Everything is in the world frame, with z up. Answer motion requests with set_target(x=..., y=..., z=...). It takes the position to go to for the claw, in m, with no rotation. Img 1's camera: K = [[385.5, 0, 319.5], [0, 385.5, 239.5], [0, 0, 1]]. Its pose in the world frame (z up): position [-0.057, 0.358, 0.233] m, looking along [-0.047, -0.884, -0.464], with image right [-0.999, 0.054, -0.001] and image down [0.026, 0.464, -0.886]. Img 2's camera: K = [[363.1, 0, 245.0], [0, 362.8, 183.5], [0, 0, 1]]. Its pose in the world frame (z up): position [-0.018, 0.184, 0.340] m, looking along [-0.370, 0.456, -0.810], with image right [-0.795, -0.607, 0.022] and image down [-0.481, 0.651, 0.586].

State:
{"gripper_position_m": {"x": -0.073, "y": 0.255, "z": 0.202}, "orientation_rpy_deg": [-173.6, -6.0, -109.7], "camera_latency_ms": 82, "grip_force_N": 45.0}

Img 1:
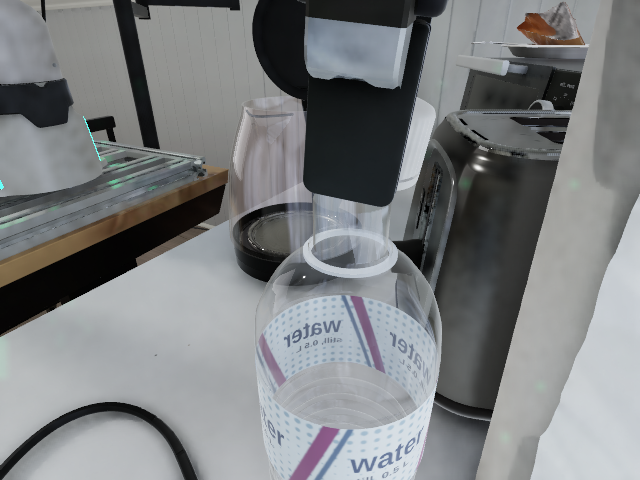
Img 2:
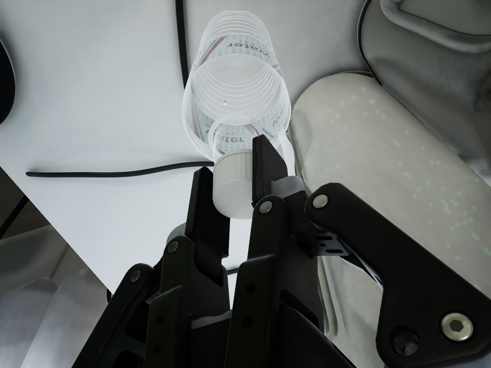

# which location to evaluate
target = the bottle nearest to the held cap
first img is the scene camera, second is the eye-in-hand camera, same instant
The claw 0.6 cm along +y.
set_target(x=-0.073, y=0.261, z=0.202)
